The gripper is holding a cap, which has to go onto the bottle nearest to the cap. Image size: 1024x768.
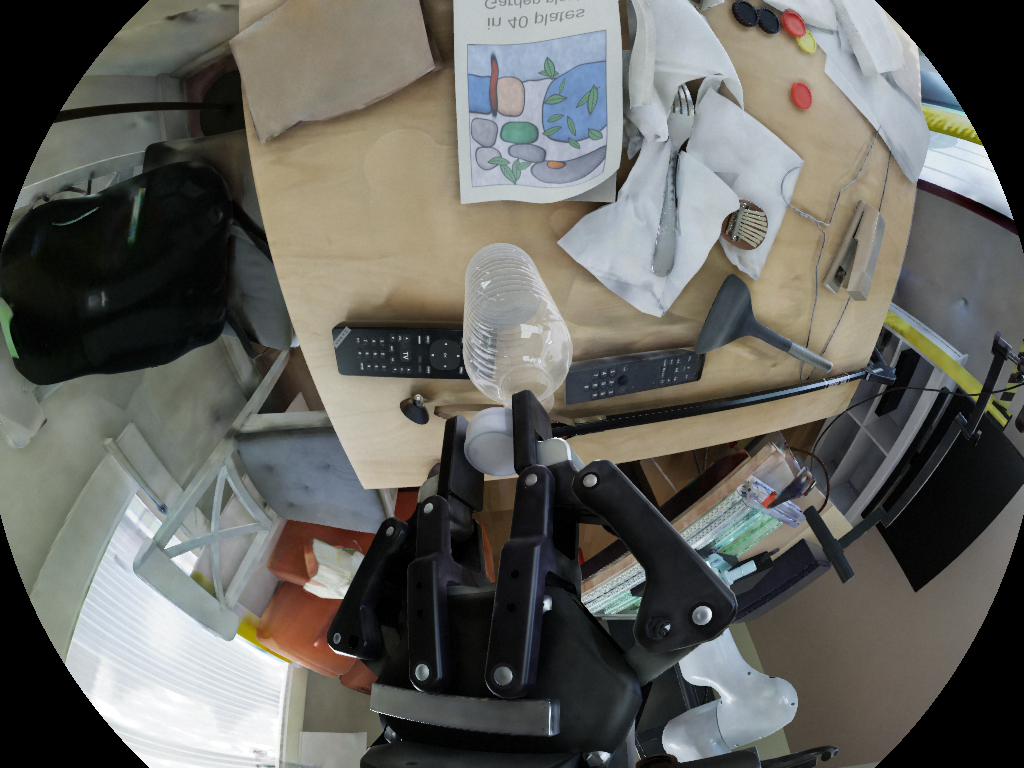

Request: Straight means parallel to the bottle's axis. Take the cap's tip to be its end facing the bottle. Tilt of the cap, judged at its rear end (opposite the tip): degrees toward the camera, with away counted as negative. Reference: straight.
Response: 4°
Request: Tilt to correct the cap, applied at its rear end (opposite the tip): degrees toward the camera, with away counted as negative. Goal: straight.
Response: -4°
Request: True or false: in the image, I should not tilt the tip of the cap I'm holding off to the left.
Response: False
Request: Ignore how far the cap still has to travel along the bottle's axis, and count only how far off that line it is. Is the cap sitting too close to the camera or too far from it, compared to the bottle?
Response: Too close
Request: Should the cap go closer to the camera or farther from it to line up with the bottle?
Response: Farther
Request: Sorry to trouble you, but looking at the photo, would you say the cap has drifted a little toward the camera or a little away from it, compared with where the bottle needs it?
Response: toward
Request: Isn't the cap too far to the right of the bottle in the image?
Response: No
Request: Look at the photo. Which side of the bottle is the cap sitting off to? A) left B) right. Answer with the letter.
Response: A
